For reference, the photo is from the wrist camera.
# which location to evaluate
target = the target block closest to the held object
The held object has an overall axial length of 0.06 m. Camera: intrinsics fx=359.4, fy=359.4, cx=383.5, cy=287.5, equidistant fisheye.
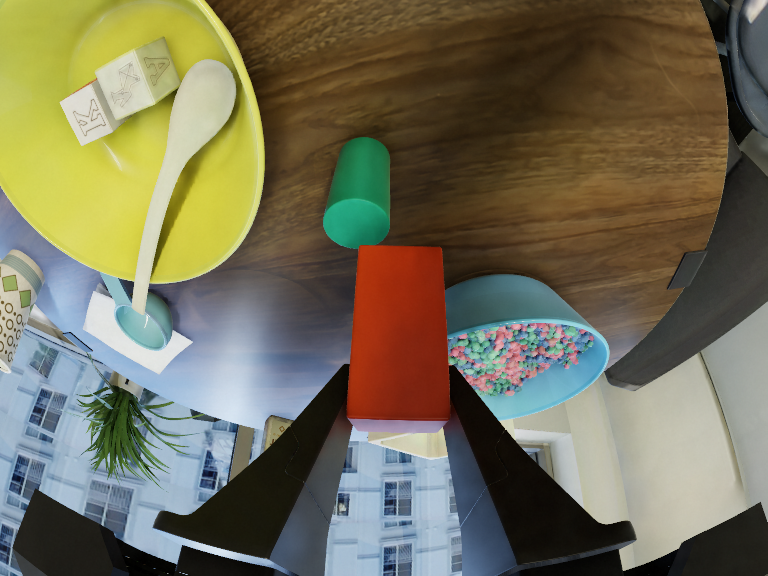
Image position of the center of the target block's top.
x=356, y=225

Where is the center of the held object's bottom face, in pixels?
x=400, y=267

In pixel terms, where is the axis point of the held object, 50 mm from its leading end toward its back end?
x=398, y=398

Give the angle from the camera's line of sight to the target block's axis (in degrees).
40°

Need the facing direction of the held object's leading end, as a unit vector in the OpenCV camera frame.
[0.03, -0.87, 0.49]

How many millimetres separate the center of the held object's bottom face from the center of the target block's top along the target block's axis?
22.4 mm

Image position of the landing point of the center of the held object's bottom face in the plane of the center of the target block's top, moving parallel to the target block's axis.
x=400, y=229

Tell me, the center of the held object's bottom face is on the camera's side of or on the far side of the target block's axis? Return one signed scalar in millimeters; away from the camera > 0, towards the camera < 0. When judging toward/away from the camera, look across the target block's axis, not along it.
0.3

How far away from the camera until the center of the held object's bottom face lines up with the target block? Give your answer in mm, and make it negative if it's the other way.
-0.3

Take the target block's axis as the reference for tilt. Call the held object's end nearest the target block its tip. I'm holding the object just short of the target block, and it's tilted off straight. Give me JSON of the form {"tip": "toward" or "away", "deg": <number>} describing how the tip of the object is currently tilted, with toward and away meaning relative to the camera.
{"tip": "toward", "deg": 10}

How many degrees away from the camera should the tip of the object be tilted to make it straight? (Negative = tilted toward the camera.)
10°

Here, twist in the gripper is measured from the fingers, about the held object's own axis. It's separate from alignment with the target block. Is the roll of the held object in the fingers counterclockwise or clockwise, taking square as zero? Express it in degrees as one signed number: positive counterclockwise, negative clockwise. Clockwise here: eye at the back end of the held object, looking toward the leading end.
0

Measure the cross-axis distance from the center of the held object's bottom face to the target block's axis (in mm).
18.7 mm
